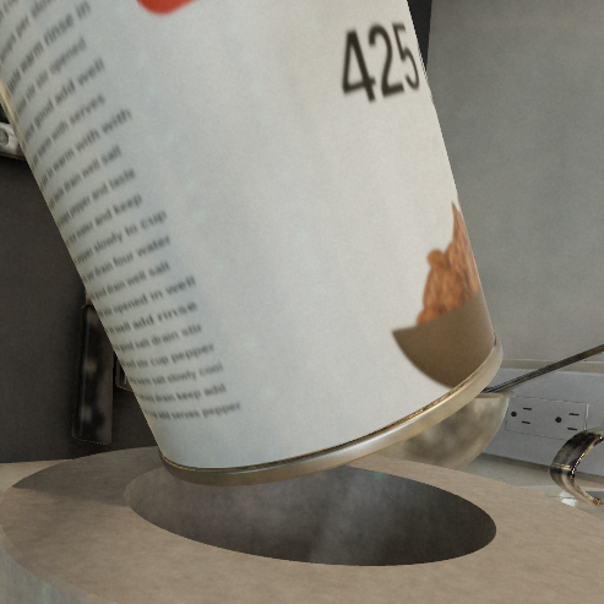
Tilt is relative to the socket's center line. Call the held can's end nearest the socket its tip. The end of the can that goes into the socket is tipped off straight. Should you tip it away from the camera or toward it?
toward
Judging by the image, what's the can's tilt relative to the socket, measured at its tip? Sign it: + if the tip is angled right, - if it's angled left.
22°
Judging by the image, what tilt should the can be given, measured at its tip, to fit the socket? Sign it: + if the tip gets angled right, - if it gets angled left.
-22°
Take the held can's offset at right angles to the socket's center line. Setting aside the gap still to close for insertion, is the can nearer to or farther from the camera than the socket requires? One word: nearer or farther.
farther
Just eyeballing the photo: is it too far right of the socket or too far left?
It's too far right.
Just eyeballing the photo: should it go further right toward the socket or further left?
It should go further left.
